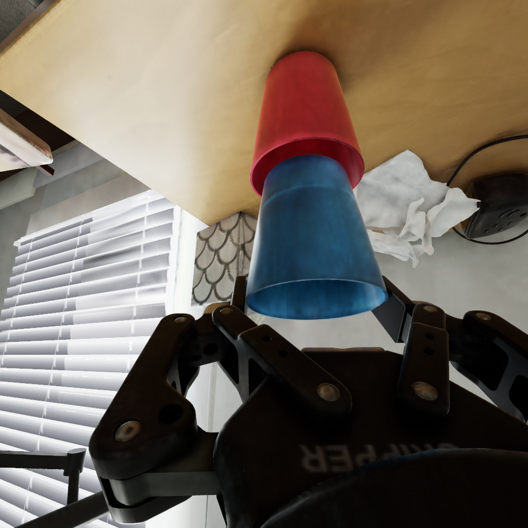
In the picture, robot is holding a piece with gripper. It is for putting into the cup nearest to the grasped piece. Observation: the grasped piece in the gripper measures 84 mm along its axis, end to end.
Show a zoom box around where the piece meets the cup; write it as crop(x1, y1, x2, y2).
crop(140, 60, 460, 380)
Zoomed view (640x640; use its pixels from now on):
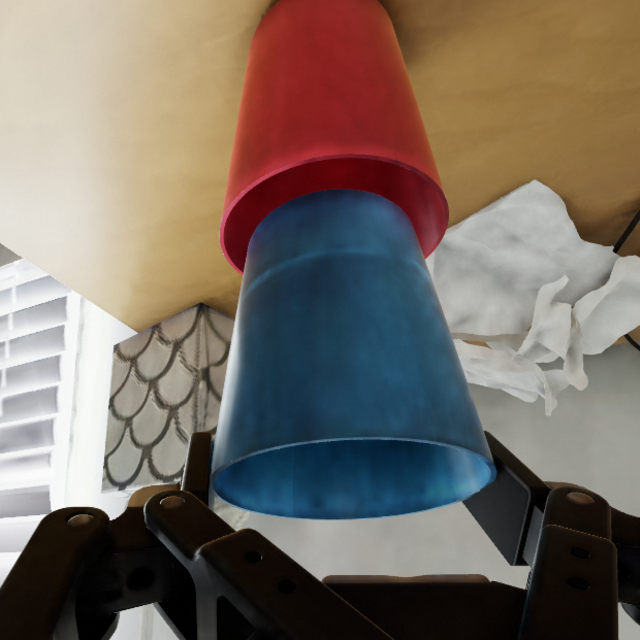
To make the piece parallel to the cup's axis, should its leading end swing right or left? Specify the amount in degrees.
Right, 1°
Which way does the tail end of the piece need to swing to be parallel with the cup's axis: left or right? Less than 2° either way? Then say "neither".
neither
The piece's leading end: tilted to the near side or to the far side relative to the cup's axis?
Far side
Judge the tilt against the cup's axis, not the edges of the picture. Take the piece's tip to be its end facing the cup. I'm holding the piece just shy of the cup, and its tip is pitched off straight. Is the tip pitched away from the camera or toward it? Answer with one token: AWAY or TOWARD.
AWAY
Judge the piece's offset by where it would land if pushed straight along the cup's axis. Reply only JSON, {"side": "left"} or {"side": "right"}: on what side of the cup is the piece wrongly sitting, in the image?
{"side": "left"}
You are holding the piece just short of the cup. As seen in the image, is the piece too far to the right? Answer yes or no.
No
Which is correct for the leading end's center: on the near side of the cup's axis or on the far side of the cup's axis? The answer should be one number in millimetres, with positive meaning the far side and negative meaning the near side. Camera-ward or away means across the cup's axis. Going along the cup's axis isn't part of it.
1
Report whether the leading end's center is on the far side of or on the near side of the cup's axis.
Far side
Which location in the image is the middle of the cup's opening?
(330, 238)
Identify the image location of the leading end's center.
(329, 252)
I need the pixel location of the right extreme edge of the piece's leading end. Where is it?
(415, 243)
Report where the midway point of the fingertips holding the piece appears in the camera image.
(332, 447)
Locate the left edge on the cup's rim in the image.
(225, 250)
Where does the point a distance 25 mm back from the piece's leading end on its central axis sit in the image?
(334, 313)
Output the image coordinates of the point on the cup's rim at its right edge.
(443, 226)
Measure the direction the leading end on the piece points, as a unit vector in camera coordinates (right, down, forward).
[0.01, -0.91, 0.42]
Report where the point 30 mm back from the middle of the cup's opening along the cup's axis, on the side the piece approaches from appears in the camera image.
(335, 317)
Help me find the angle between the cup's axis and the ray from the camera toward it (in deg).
55°
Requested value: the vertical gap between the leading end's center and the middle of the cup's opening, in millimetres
5 mm
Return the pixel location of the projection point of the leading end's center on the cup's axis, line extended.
(331, 250)
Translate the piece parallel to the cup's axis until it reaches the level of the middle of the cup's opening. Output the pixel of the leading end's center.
(329, 240)
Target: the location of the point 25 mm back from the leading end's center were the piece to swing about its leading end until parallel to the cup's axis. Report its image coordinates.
(333, 318)
